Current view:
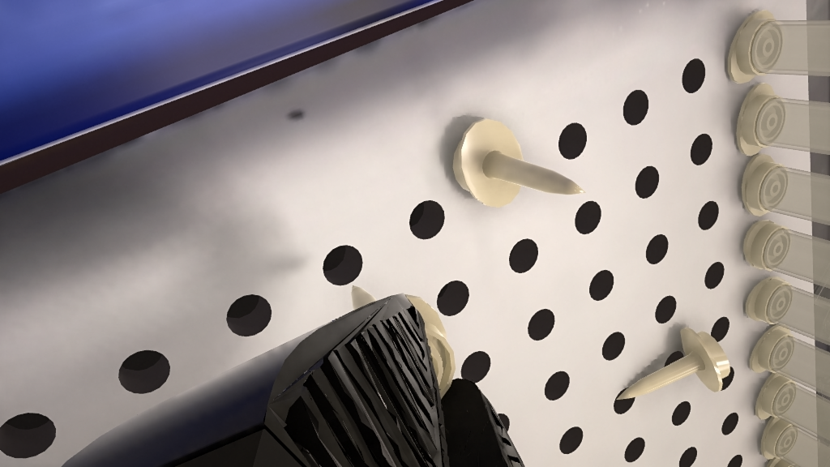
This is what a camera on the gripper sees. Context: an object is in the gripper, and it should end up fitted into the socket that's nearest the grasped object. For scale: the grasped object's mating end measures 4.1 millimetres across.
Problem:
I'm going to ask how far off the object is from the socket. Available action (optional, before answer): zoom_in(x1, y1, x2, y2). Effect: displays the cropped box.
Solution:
zoom_in(240, 220, 390, 370)
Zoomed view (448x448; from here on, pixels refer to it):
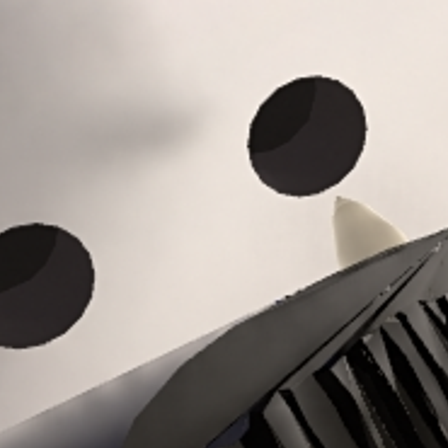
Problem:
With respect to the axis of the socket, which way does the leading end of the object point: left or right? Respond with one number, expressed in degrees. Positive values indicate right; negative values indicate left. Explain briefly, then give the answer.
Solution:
Leading end at (336, 195)
10 mm back along its center line: (370, 251)
If it were straight, that would be at (393, 245)
The difference has a component of 21.9 px left
At about 13.8 px/mm, that's 21.9 / 13.8 = 1.6 mm
Its rear end leans asin(1.6 / 10) = 9° that way, so its leading end points right
Final answer: 9
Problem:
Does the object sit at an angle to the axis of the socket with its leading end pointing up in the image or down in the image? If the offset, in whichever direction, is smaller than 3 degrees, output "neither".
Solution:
neither
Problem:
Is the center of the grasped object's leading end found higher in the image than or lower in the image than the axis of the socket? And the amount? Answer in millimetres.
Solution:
Higher, 0.9 mm
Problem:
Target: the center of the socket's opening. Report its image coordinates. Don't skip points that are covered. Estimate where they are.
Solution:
(308, 136)
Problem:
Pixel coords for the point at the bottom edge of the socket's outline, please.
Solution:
(310, 196)
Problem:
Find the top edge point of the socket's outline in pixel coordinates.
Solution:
(306, 75)
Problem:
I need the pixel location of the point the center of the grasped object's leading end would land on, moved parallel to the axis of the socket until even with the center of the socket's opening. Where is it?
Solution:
(265, 133)
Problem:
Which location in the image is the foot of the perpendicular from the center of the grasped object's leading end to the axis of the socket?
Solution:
(382, 198)
